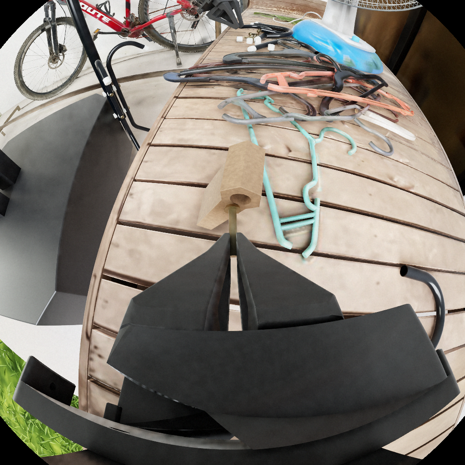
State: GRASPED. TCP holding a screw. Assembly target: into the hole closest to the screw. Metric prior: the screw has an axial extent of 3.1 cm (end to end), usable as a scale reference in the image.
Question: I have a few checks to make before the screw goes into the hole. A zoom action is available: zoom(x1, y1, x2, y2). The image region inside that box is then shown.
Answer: zoom(190, 170, 290, 270)
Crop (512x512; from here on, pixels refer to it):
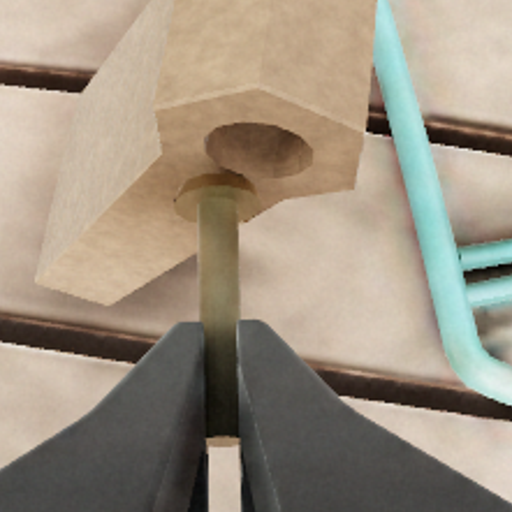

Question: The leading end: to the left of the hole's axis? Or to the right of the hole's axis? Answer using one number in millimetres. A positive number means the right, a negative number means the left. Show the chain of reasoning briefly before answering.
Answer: Leading end at (217, 183), hole at (258, 151)
Gap along the axis ≈ 0.7 mm
Pushed straight in, it lands at (217, 178)
Its miss has a component of 36.0 px to the left
Scale that way ≈ 8.77 px/mm
Offset = 36.0 / 8.77 = 4.1 mm
Final answer: -4.1

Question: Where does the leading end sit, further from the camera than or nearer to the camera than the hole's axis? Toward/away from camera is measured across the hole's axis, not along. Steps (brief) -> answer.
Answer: Leading end at (217, 183), hole at (258, 151)
Gap along the axis ≈ 0.7 mm
Pushed straight in, it lands at (217, 178)
Its miss has a component of 33.5 px further from the camera
Scale that way ≈ 4.14 px/mm
Offset = 33.5 / 4.14 = 8.1 mm
Final answer: Further

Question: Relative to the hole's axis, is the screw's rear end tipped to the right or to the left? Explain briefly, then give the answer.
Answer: Leading end at (217, 183)
30 mm back along its center line: (222, 433)
If it were straight, that would be at (176, 431)
The difference has a component of 45.3 px to the right
At about 9.34 px/mm, that's 45.3 / 9.34 = 4.9 mm
Its rear end leans asin(4.9 / 30) = 9° that way, so its leading end points to the left
Final answer: Right
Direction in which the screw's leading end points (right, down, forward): [-0.02, -0.93, 0.36]
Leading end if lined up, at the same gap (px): (257, 156)
